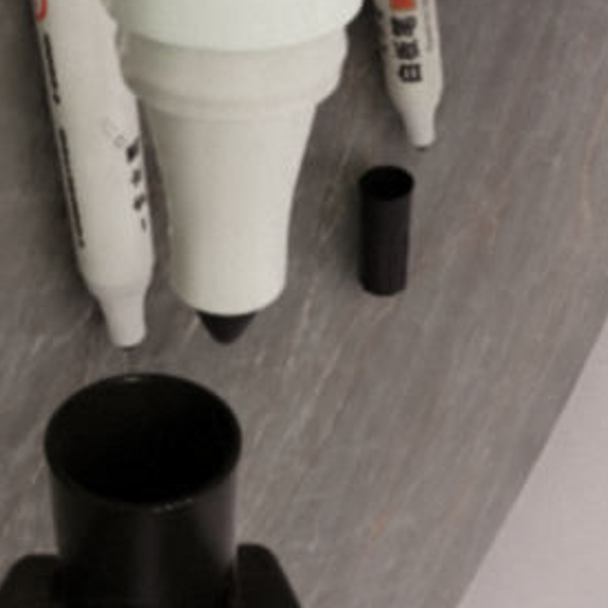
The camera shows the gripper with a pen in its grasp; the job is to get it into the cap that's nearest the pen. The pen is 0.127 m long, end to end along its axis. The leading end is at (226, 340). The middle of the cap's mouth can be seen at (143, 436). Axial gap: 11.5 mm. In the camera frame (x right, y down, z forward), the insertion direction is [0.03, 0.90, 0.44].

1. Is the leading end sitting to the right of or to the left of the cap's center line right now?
right

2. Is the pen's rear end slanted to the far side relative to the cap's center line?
no

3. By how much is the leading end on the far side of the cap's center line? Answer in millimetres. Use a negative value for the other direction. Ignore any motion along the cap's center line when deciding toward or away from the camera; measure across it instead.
-3

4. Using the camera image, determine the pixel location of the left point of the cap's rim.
(56, 436)

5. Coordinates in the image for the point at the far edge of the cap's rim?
(144, 379)

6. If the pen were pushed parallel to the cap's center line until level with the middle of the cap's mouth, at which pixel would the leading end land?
(223, 466)

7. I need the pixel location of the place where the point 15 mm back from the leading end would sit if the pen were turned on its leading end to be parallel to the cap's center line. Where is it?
(229, 133)
